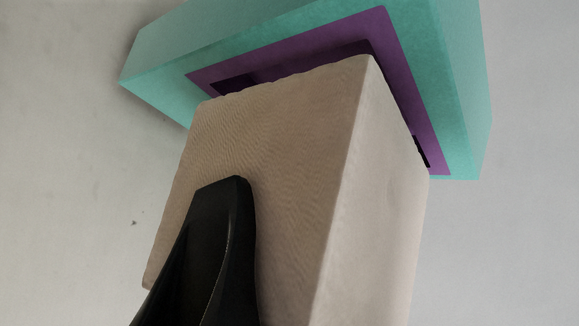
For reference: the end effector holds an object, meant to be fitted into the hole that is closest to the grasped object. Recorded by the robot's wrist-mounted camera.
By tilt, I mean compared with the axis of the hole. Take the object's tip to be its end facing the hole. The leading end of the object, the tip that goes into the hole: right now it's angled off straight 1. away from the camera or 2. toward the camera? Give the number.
1

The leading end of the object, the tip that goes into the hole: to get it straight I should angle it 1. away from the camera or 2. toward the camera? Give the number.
2

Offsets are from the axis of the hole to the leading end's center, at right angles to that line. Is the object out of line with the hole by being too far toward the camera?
Yes

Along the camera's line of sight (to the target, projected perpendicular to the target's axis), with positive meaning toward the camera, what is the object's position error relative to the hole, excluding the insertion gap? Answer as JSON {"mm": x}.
{"mm": 6}

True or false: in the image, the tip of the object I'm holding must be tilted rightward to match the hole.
True
